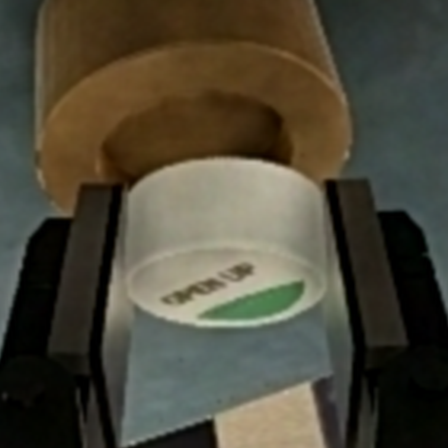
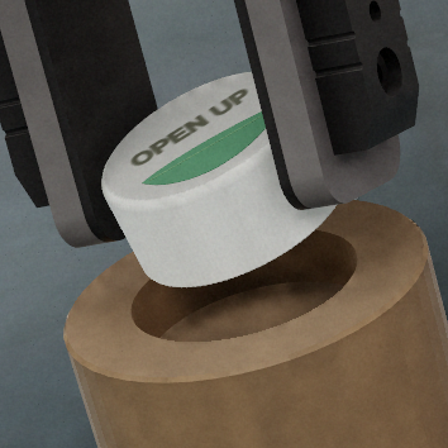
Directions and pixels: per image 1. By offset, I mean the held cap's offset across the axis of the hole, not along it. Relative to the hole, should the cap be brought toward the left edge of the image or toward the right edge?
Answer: It should be brought toward the left edge.

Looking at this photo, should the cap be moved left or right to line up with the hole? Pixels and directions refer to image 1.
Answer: It should be moved left.

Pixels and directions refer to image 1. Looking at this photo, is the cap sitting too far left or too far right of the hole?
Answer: It's sitting too far right.

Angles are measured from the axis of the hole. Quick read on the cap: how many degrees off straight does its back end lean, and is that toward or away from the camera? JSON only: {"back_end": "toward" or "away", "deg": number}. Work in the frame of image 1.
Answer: {"back_end": "away", "deg": 8}

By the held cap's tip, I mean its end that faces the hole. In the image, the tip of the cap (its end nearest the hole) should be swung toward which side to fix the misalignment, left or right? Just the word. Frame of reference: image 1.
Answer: left

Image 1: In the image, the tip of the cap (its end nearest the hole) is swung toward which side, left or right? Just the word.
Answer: right

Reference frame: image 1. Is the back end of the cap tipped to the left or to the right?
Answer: left
